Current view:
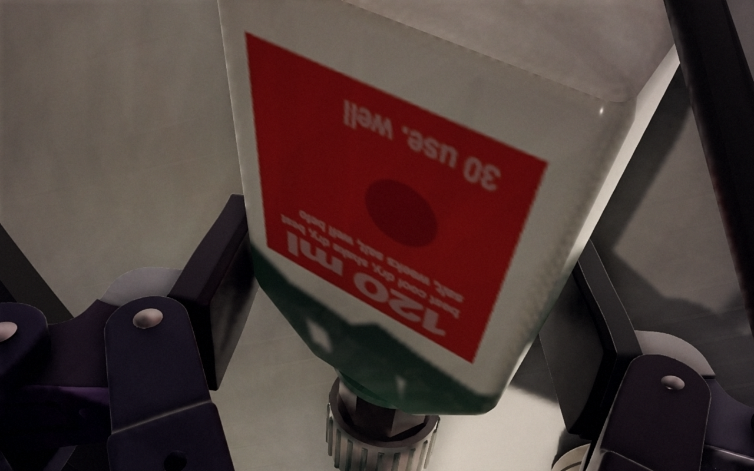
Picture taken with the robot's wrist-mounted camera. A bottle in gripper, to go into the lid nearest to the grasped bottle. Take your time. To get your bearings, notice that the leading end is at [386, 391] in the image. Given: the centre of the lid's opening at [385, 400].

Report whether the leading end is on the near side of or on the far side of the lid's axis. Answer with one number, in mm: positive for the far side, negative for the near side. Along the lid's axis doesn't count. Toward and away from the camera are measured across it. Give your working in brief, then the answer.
Leading end at [386, 391], lid at [385, 400]
Gap along the axis ≈ 5.7 mm
Pushed straight in, it lands at [384, 405]
Its miss has a component of 5.0 px to the near side
Scale that way ≈ 3.04 px/mm
Offset = 5.0 / 3.04 = 1.6 mm
So: -1.6

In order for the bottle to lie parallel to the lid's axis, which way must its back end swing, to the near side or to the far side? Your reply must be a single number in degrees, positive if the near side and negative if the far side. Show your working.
Leading end at [386, 391]
50 mm back along its center line: [407, 273]
If it were straight, that would be at [407, 243]
The difference has a component of 26.5 px to the near side
At about 3.03 px/mm, that's 26.5 / 3.03 = 8.7 mm
Its back end leans asin(8.7 / 50) = 10° that way, so its leading end points to the far side
So: -10

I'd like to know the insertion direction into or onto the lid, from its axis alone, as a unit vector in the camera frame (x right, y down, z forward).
[-0.08, 0.79, 0.60]

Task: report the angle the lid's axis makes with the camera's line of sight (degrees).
37°

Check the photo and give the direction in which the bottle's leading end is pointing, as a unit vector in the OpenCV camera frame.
[-0.07, 0.68, 0.73]

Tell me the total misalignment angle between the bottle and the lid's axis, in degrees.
10°
